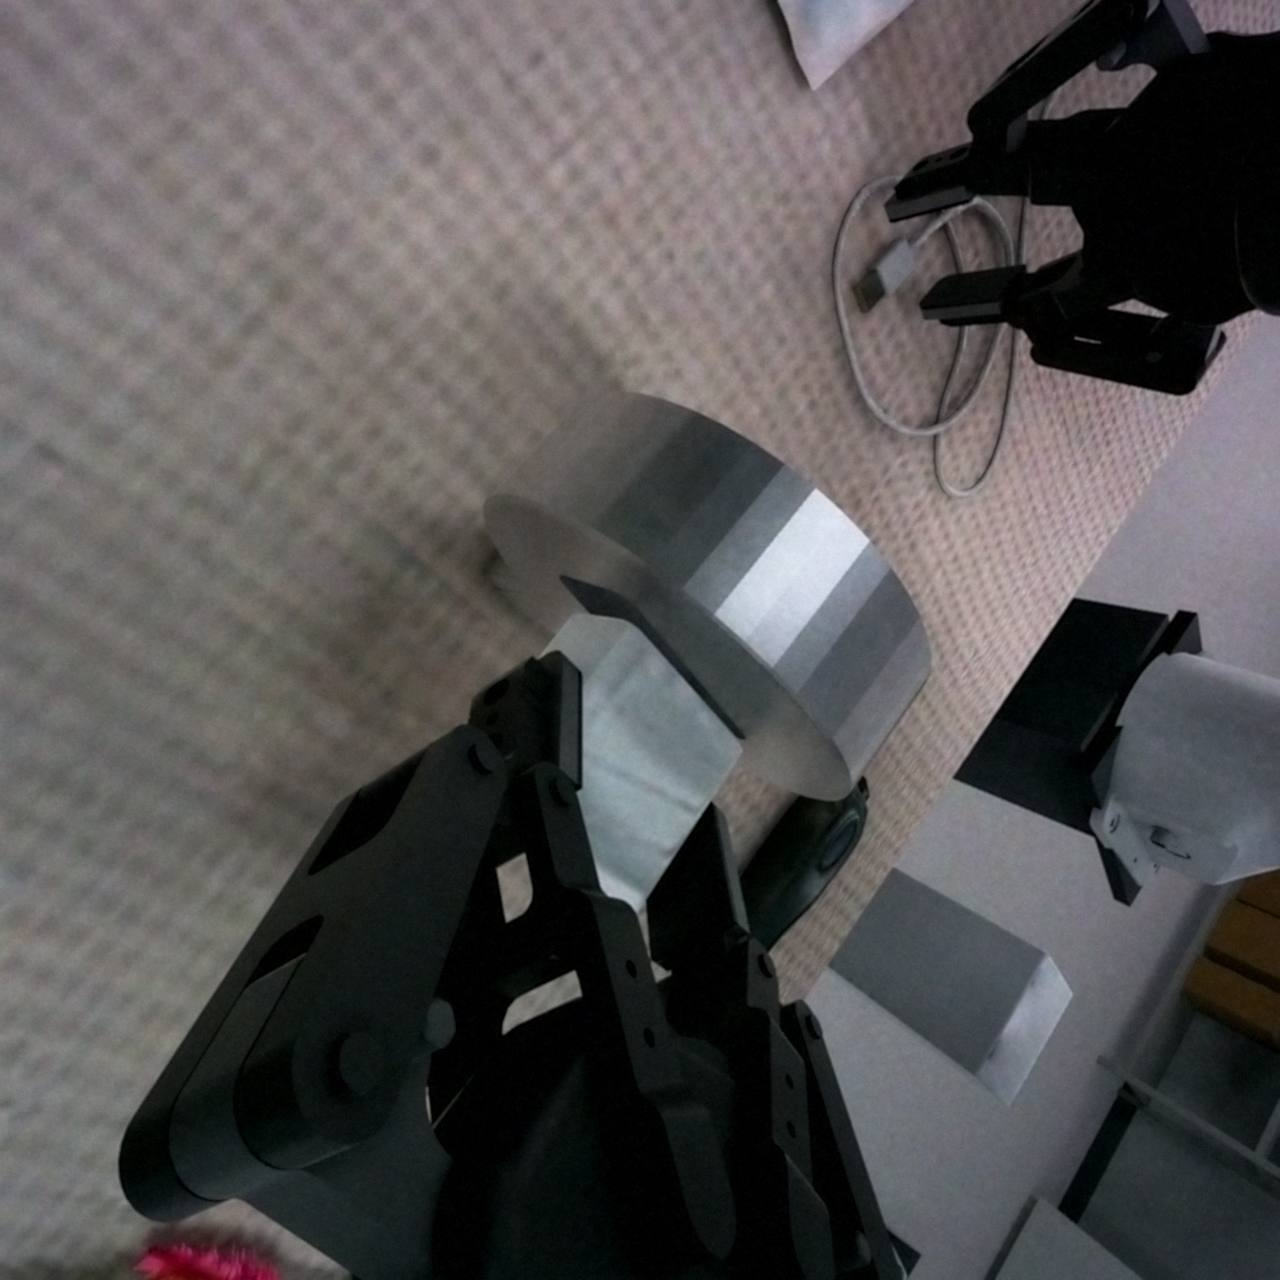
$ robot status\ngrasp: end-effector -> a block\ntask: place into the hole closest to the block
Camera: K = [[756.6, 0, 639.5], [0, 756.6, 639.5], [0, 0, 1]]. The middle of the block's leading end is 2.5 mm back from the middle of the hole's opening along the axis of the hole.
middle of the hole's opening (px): (653, 659)
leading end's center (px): (661, 681)
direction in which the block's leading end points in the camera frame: [0.57, -0.76, 0.32]
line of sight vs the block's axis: 73 deg
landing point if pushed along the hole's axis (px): (667, 673)
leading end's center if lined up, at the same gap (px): (647, 667)
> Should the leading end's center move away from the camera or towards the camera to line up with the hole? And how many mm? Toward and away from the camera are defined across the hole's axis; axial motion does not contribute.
towards, 3 mm
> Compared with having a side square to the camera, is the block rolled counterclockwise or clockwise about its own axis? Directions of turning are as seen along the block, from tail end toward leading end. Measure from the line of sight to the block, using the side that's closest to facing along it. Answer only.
clockwise
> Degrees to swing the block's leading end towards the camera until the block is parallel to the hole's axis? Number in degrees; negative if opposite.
5
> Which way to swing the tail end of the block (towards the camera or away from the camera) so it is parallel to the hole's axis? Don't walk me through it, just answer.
away
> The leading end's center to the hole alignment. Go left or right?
left
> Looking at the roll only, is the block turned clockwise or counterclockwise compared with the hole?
counterclockwise
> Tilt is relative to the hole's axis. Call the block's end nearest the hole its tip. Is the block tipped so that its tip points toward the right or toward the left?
Its tip points toward the left.
